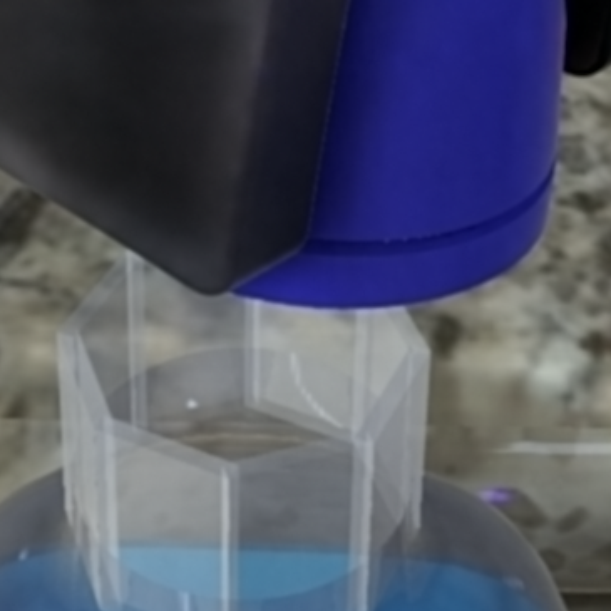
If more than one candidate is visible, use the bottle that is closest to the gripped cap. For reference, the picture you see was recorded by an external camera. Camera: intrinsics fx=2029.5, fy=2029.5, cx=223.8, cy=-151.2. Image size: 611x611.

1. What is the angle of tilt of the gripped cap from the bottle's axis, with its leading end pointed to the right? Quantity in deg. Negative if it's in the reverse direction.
-5

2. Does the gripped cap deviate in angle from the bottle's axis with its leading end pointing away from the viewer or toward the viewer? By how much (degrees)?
toward, 6°

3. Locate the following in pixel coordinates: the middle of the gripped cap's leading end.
[305, 178]

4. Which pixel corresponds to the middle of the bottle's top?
[243, 340]

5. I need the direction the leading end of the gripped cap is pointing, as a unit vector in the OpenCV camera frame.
[-0.09, 0.92, 0.38]

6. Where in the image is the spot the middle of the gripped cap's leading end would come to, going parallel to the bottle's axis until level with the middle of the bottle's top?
[300, 373]

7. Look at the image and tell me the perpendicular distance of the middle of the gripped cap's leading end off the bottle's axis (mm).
5.2 mm

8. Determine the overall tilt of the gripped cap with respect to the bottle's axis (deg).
8°
